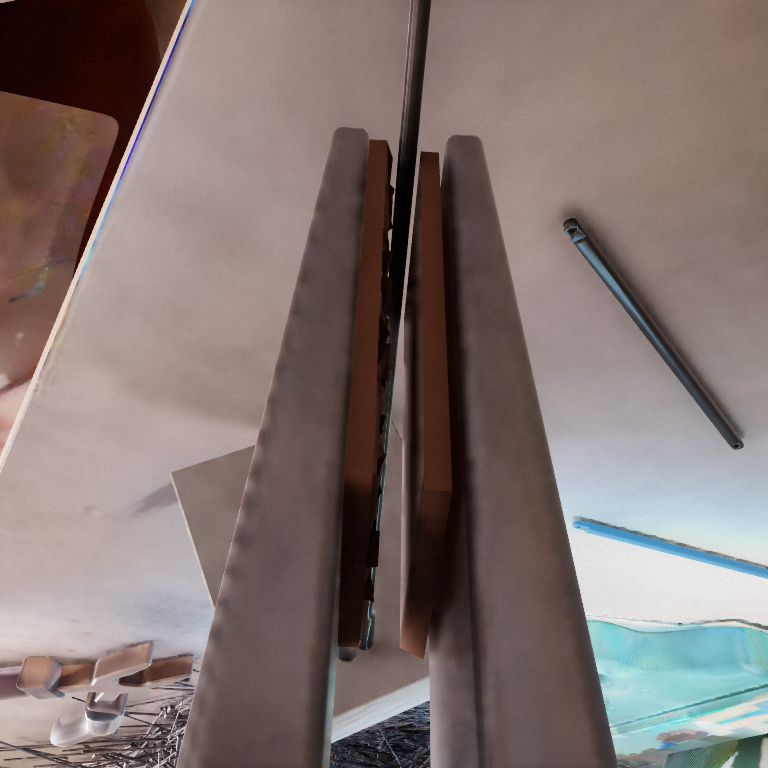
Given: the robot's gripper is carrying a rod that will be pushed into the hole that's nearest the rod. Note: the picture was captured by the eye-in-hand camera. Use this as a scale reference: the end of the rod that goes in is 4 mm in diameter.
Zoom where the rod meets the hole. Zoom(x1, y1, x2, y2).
zoom(320, 580, 430, 690)
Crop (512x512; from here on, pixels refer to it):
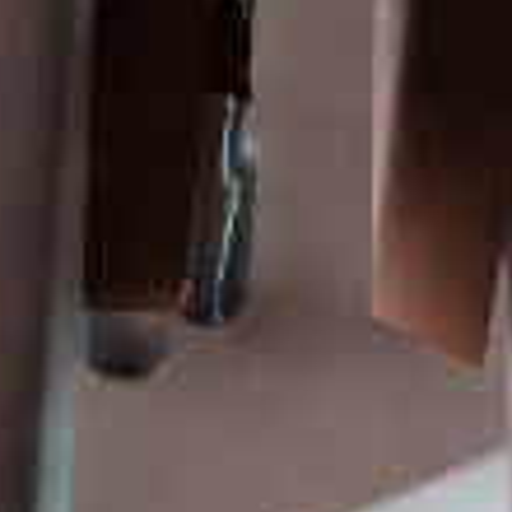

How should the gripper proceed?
Tilt the rod's tail end 9° closer to the camera, pivoting on its leading end. Move the rod 3.5 mm left and 1.6 mm closer to the camera. Then push it straight in.

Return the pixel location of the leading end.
[204, 300]

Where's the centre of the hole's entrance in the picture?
[123, 327]

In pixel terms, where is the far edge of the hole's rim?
[129, 275]

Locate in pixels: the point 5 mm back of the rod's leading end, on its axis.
[209, 247]

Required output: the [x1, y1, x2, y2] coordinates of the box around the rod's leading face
[163, 262, 245, 339]

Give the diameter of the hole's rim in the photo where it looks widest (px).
106

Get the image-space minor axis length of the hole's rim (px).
102

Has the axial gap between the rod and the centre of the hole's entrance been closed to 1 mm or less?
yes

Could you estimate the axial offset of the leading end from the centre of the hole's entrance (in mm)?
0.0

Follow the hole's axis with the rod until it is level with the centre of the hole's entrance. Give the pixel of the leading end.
[204, 300]

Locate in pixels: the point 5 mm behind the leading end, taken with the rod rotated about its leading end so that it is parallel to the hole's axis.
[209, 265]
